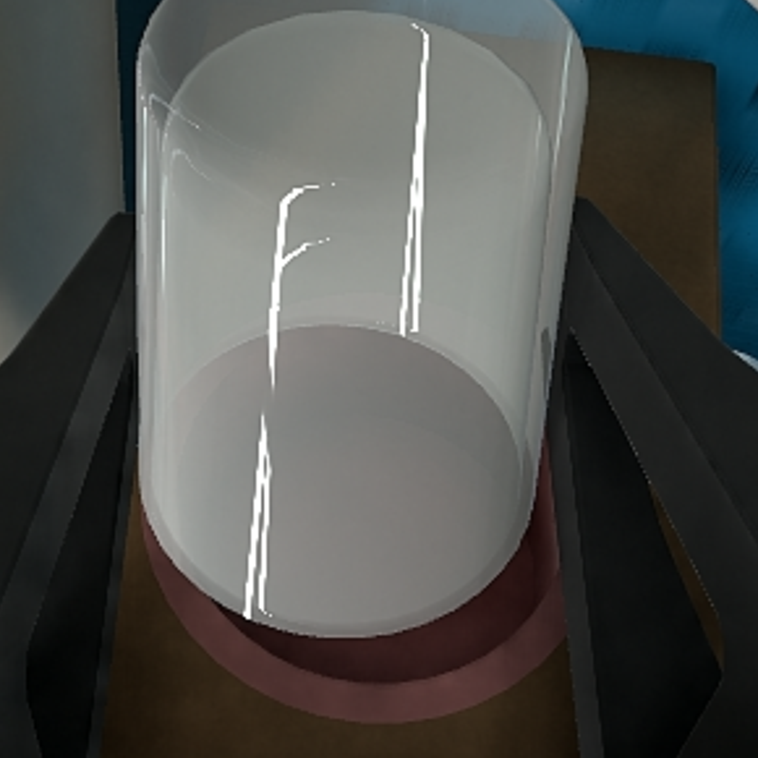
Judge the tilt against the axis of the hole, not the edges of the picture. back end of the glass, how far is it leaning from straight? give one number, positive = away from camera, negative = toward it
+11°
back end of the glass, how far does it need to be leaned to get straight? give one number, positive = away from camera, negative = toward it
-11°
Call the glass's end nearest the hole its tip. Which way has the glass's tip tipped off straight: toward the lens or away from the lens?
Toward the lens, by 11°.
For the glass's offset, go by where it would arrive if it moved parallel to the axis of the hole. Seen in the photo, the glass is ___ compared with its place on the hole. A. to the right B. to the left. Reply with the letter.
B
